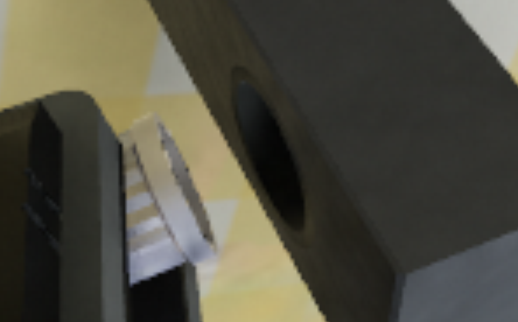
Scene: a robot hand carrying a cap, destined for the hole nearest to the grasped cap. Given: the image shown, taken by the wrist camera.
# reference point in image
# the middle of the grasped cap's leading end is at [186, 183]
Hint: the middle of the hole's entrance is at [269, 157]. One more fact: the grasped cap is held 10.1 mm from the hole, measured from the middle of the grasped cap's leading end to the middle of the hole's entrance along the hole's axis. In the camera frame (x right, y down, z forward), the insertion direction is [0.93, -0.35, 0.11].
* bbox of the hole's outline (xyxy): [237, 81, 305, 232]
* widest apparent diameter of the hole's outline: 162 px
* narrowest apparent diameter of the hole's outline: 38 px
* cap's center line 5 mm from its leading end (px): [144, 201]
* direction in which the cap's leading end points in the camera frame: [0.90, -0.41, -0.14]
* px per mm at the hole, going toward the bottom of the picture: 9.0
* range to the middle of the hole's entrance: 12.0 cm
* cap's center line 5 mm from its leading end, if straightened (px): [143, 199]
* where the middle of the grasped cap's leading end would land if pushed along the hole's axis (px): [271, 150]

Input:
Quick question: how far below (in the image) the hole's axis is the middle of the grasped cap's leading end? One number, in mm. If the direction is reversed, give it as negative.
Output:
-0.6

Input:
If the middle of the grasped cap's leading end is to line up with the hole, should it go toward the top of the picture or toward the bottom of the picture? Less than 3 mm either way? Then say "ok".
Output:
ok

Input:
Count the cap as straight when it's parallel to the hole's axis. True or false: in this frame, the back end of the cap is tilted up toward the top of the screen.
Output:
False

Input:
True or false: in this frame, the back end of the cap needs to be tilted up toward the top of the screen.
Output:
True

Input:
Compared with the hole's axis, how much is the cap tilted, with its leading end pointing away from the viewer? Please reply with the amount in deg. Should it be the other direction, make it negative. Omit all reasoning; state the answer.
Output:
-15

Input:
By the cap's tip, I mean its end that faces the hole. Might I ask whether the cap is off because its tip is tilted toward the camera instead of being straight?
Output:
Yes
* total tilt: 15 degrees
